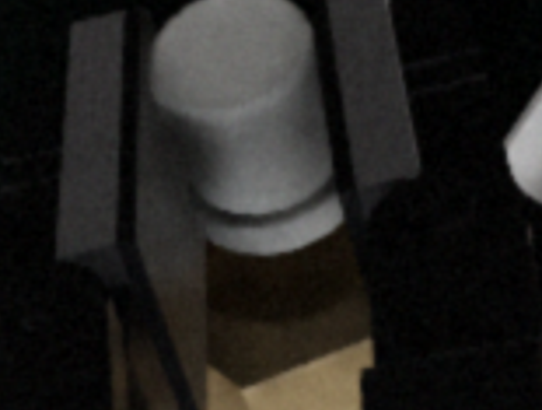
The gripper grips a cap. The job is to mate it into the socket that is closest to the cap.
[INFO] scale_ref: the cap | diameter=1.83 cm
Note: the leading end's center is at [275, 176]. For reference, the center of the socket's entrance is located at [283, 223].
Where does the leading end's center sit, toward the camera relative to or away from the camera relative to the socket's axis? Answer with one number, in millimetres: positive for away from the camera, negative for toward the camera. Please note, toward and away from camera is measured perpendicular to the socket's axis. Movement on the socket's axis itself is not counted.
3.3

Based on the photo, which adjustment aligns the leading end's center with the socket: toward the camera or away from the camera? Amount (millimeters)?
Toward, 3.3 mm
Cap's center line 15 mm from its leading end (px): [238, 77]
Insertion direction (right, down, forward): [0.24, 0.59, 0.77]
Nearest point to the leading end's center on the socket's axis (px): [276, 205]
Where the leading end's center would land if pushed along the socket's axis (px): [282, 193]
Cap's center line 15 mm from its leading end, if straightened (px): [237, 79]
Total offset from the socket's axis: 3.5 mm
